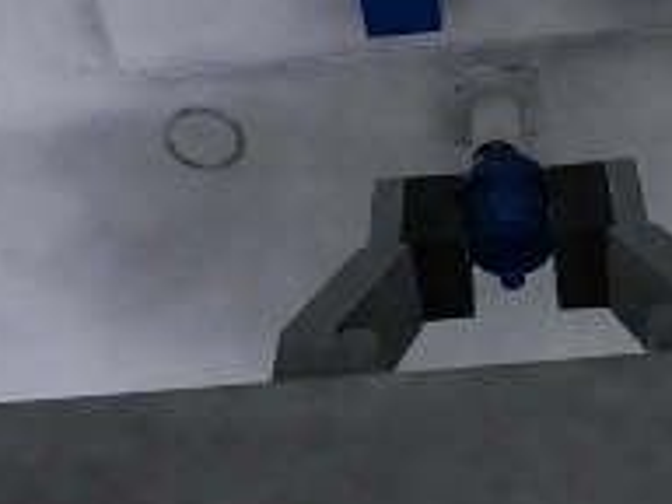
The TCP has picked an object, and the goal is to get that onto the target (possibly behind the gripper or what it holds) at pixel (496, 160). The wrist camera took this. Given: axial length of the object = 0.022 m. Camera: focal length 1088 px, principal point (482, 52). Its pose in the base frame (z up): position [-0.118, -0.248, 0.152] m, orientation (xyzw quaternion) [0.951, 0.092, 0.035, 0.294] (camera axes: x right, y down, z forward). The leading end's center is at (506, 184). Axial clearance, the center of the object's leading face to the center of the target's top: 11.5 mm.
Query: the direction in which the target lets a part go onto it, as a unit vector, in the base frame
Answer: [0.00, 0.00, -1.00]

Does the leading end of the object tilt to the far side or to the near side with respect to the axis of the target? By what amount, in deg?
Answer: near side, 1°

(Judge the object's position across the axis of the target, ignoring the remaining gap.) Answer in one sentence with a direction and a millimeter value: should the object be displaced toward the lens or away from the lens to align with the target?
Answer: It should be displaced 4.4 mm away from the lens.

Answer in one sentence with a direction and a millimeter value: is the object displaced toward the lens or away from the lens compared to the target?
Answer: It is displaced 4.4 mm toward the lens.

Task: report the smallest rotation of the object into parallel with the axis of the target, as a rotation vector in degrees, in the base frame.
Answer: [-1, -1, 0]

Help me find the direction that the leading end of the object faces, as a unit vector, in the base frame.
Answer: [-0.01, 0.02, -1.00]

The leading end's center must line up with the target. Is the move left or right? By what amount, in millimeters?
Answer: left, 1.7 mm

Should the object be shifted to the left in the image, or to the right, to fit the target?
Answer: It should be shifted to the left.
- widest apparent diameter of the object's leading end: 87 px
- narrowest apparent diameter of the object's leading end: 64 px
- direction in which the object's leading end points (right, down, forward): [-0.02, -0.58, 0.81]
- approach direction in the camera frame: [-0.01, -0.57, 0.82]
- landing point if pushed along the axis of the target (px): (505, 141)
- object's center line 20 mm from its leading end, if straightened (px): (510, 271)
